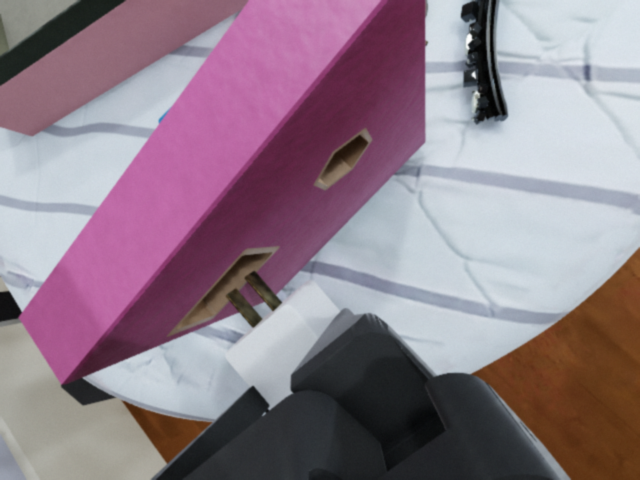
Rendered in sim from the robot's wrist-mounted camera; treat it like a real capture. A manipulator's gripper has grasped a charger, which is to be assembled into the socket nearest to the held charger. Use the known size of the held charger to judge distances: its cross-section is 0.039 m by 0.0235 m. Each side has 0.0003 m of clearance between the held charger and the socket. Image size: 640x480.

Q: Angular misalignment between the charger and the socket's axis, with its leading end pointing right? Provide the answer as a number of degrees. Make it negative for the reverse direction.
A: -1

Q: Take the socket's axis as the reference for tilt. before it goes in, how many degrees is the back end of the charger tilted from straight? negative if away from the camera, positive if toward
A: -10°

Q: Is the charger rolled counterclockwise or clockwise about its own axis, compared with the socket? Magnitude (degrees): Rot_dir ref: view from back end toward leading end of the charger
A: Counterclockwise, 11 deg

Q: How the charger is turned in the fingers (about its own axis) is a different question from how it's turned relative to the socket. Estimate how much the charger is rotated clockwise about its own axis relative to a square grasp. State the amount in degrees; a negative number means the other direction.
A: -16

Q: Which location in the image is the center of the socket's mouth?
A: [226, 289]

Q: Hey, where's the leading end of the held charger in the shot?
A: [239, 282]

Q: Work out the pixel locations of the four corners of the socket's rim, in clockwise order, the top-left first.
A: [242, 255], [273, 252], [214, 315], [174, 330]

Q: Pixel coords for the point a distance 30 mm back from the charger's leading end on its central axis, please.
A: [290, 341]

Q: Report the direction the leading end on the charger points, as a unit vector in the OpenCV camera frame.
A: [-0.66, -0.75, 0.03]

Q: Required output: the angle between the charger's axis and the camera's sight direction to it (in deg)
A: 85 deg

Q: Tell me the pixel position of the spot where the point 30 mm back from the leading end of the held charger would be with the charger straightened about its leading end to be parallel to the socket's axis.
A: [290, 342]

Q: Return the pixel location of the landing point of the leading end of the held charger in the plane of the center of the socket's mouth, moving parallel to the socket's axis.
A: [237, 280]
